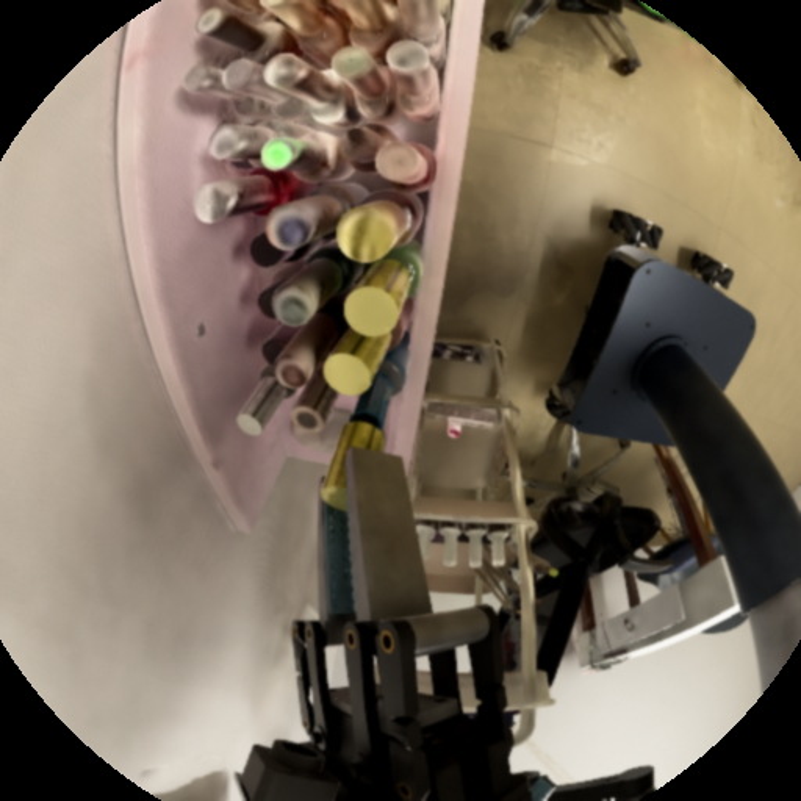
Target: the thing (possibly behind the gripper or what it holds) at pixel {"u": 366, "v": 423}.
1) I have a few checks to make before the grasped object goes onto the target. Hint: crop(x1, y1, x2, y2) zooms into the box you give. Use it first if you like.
crop(270, 390, 430, 550)
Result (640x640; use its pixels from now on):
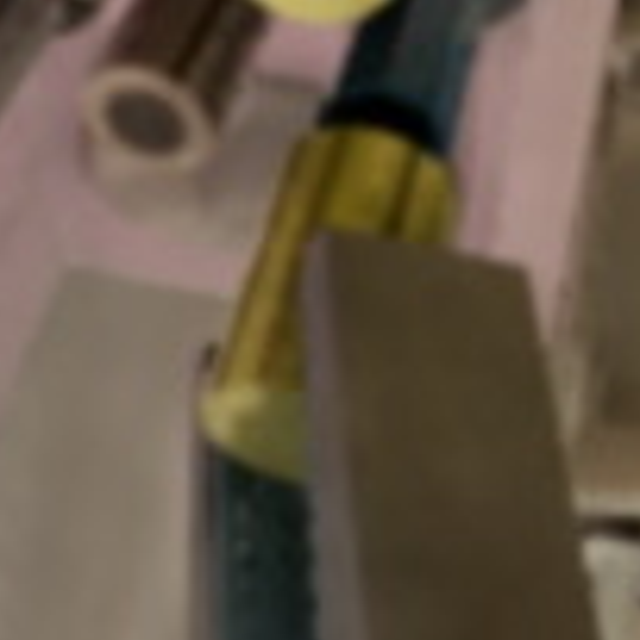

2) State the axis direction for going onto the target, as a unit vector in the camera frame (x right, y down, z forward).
[0.13, -0.62, 0.77]

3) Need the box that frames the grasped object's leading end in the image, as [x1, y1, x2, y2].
[282, 124, 456, 243]

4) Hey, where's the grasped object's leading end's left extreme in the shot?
(282, 161)

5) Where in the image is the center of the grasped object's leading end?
(368, 187)

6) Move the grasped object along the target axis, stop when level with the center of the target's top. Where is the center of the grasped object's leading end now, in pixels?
(375, 165)

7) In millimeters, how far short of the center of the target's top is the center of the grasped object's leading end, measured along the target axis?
4 mm

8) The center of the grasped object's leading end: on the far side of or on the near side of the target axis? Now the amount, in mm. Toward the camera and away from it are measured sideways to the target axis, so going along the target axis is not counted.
Far side, 5 mm

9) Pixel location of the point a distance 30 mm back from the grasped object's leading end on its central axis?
(308, 400)

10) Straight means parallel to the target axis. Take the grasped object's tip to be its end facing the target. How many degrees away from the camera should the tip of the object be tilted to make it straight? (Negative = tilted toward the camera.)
3°

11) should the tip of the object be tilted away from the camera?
yes

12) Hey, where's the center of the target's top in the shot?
(382, 135)

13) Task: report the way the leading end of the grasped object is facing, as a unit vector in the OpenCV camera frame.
[0.13, -0.66, 0.73]
